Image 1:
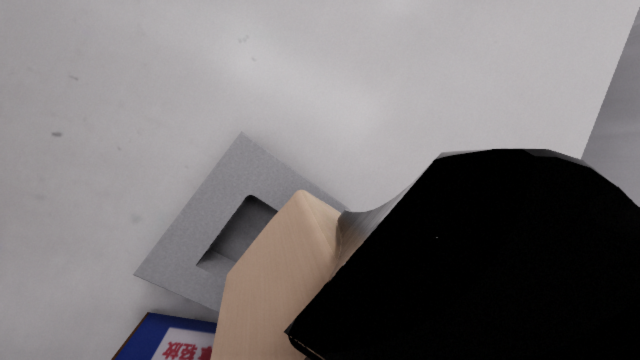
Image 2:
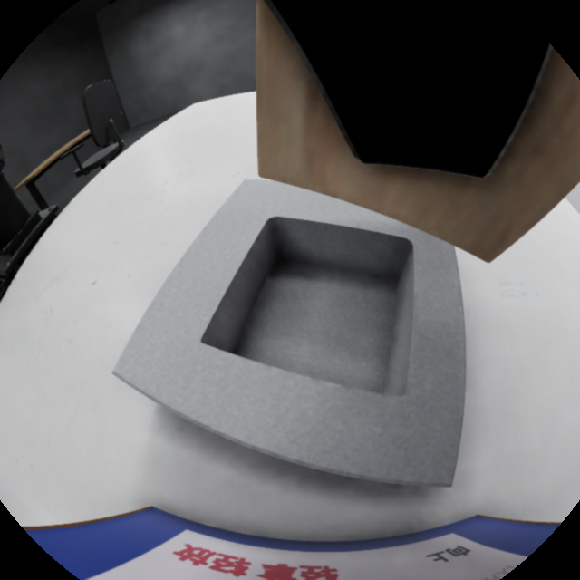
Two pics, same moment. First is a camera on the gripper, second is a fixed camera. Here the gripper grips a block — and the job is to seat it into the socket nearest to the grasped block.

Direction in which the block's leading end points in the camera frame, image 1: [-0.30, -0.34, 0.89]
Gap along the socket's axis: 35 mm
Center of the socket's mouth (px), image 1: (260, 249)
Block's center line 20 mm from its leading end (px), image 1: (316, 282)
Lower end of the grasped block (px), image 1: (306, 252)

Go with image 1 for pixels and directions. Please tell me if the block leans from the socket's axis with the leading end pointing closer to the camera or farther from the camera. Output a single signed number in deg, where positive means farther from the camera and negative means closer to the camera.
-14.7

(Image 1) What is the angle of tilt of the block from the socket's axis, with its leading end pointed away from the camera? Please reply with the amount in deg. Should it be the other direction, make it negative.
-14.7

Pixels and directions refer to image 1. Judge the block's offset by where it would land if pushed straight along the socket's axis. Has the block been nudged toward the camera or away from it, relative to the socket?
Toward it

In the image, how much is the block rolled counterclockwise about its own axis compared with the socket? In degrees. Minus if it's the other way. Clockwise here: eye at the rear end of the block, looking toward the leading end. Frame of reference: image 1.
-0.5

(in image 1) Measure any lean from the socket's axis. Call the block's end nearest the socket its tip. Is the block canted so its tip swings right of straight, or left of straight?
Left

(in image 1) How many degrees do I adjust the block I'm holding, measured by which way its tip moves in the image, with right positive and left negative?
4.1°
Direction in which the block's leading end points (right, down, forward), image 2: [-0.07, 0.40, 0.91]
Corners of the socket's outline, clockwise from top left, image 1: (249, 192), (316, 235), (270, 302), (195, 265)
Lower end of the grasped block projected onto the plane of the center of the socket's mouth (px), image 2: (376, 237)
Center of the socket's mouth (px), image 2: (322, 283)
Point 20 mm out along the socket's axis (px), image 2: (323, 235)
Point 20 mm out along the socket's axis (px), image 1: (257, 264)
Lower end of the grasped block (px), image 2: (392, 150)
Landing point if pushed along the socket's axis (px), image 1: (298, 229)

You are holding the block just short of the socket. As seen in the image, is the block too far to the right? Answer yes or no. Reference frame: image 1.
Yes

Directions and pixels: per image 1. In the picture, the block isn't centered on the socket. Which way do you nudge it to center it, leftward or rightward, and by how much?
Leftward, 28 mm
